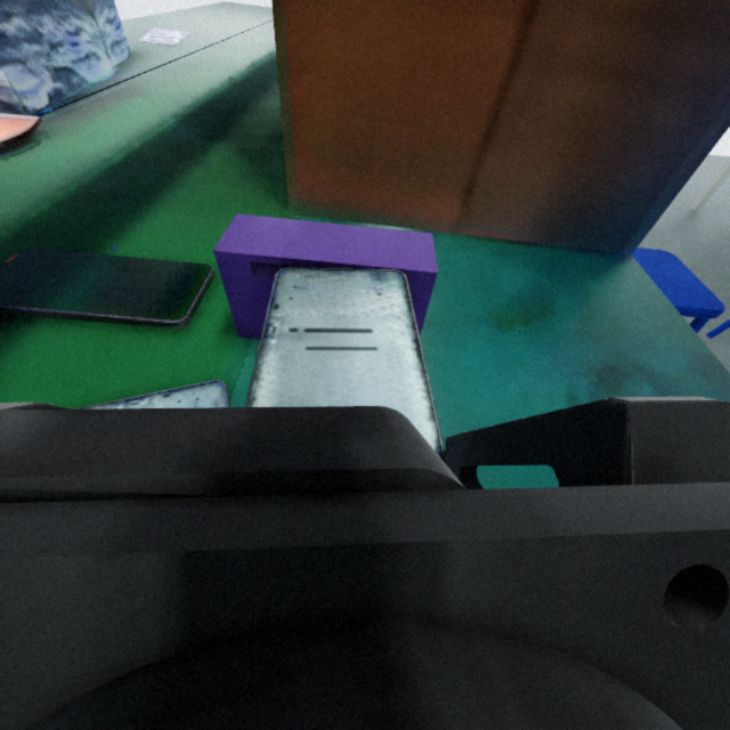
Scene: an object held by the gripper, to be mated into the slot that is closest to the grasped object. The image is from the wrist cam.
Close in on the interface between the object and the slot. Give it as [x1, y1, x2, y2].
[140, 140, 520, 520]
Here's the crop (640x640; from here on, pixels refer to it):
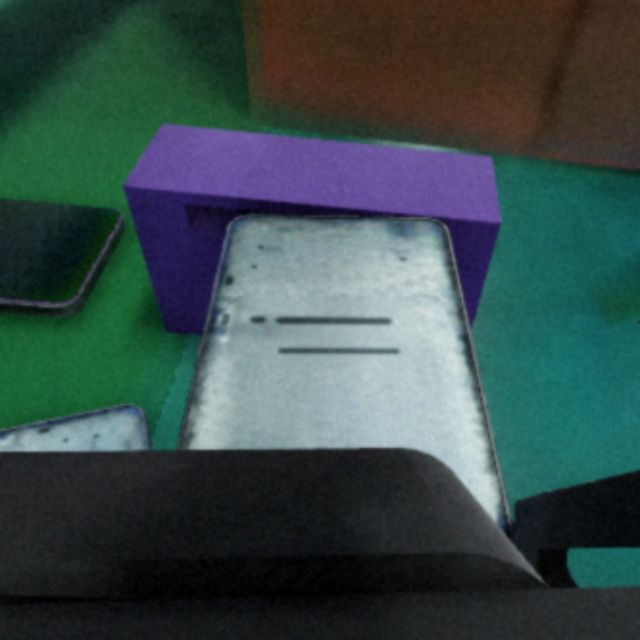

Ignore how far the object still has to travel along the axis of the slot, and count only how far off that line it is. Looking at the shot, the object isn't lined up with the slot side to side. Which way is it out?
Right

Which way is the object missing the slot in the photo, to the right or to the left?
It's missing it to the right.

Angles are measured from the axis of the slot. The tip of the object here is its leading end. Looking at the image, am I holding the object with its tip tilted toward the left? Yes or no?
Yes

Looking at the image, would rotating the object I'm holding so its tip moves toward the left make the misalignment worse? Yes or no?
Yes

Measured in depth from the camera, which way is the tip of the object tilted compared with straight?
Away from the camera

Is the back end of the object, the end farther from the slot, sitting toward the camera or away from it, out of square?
Toward the camera

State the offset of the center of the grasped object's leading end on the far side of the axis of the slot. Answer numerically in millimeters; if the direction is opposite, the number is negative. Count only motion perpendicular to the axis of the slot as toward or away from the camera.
-11

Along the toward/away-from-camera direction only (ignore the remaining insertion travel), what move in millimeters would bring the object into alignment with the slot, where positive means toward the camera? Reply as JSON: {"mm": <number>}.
{"mm": -11}

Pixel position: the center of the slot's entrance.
(292, 226)

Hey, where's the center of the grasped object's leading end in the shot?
(339, 224)

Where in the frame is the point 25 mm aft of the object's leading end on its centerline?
(339, 266)

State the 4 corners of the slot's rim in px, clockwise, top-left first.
(184, 204), (398, 224), (395, 247), (188, 227)

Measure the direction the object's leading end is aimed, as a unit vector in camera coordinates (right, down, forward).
[-0.04, -0.75, 0.66]

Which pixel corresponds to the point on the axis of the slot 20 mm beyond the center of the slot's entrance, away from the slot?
(283, 258)

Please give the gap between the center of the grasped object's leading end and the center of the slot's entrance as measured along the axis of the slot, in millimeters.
7

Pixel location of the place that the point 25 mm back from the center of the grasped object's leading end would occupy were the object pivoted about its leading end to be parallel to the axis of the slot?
(332, 267)
